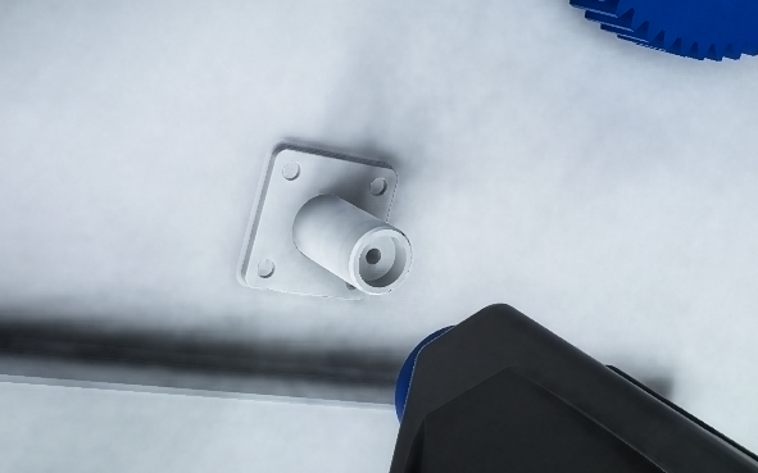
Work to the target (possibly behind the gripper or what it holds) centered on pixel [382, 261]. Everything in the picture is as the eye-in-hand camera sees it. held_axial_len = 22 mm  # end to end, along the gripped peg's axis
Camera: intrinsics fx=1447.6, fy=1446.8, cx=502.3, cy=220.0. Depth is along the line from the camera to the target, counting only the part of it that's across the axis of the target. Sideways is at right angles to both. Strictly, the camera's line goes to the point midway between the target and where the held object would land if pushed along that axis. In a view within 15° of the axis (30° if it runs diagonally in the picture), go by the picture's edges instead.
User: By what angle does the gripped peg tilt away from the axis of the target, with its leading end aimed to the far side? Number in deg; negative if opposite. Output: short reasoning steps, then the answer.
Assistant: If it were straight, the gripped peg would be seen about 39° from end-on
It's seen about 33° from end-on
Its tail end leans 39 - 33 = 6° to the near side, so its leading end points to the far side
So: 6
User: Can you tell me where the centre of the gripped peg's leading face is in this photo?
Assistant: (453, 388)
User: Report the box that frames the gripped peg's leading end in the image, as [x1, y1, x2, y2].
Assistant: [393, 323, 510, 452]
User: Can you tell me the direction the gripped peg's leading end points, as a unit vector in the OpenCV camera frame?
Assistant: [-0.50, -0.18, 0.84]
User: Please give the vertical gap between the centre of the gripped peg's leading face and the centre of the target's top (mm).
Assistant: 18.3 mm
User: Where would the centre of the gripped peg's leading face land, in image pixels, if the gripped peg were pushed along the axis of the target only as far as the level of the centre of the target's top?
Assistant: (370, 332)
